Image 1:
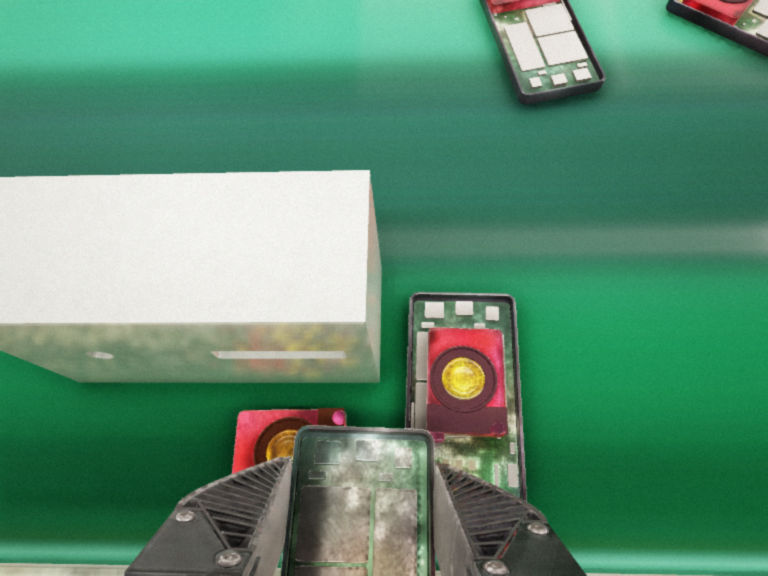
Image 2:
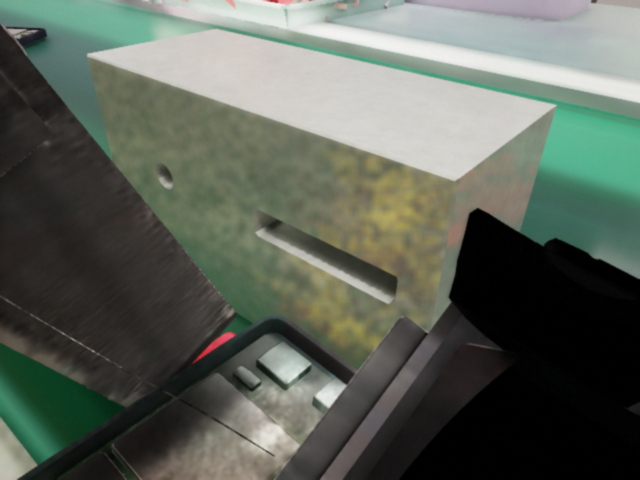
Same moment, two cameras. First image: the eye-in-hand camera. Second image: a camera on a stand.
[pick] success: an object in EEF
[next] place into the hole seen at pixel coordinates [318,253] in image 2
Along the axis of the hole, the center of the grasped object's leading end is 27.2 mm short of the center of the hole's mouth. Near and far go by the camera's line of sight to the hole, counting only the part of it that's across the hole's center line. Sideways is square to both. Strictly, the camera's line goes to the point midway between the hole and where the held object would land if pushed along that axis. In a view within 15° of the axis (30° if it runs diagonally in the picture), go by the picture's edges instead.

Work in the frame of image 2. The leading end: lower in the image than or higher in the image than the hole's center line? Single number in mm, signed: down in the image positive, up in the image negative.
29.8

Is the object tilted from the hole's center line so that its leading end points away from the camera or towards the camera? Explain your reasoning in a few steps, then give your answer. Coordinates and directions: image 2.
If it were straight, the object would be seen about 57° from end-on
It's seen about 55° from end-on
Its rear end leans 57 - 55 = 2° towards the camera, so its leading end points away from the camera
Answer: Away

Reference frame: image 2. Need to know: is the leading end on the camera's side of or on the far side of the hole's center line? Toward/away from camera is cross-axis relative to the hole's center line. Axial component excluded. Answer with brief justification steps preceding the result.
Image 2: leading end at [357, 383], hole at [318, 253]
Image 1: leading end at [365, 429], hole at [279, 354]
Let g be the gap along the axis, d the offset away from image 2's camera, and s the offset downward in image 2
s ≈ 29.8 mm
In image 2 it looks 8.8 mm out along the axis: 0.78 g + 0.62 d - 0.09 s = 8.8
In image 1 it looks 24.6 mm out along the axis: 0.96 g + 0.26 d + 0.09 s = 24.6
Solving: g = 27.0 mm, d = -15.5 mm
Answer: Camera's side

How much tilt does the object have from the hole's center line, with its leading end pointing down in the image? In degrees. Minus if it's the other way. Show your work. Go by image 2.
Leading end at [357, 383]
20 mm back along its center line: [292, 445]
If it were straight, that would be at [293, 449]
The difference has a component of 3.9 px up in the image
At about 5.56 px/mm, that's 3.9 / 5.56 = 0.7 mm
Its rear end leans asin(0.7 / 20) = 2° that way, so its leading end points down in the image
Answer: 2

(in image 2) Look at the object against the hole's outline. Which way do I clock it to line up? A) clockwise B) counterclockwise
B

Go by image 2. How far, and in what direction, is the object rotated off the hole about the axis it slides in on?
6 degrees clockwise
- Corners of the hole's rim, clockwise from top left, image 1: [209, 351], [344, 351], [347, 358], [218, 358]
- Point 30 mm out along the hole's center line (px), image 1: [271, 435]
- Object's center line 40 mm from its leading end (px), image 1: [360, 551]
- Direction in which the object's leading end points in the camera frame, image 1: [0.02, -0.89, 0.45]
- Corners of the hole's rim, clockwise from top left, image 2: [252, 207], [398, 277], [394, 307], [254, 234]
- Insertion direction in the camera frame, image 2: [0.64, -0.43, 0.64]
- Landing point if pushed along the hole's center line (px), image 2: [422, 316]
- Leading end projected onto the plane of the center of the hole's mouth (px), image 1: [367, 357]
